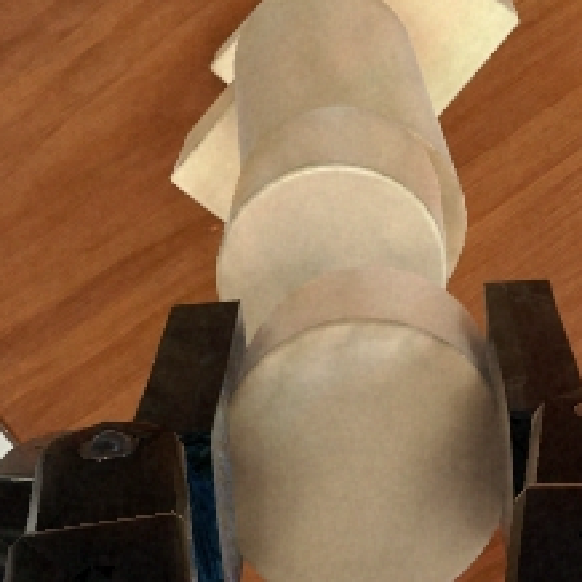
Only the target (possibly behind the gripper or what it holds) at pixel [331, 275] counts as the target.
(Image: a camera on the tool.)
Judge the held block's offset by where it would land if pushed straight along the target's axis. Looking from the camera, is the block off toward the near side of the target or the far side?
Far side
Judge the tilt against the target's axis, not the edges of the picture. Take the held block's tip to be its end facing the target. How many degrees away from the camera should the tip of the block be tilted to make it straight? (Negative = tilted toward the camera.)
-10°
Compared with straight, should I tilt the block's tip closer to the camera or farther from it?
Closer to the camera.
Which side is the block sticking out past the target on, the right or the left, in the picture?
right
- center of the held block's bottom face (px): (368, 391)
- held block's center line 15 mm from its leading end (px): (367, 425)
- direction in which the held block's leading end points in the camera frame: [-0.08, -0.07, 0.99]
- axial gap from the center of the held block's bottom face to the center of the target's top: 21.5 mm
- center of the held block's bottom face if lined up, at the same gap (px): (326, 340)
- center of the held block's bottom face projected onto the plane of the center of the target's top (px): (369, 322)
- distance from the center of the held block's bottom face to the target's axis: 7.8 mm
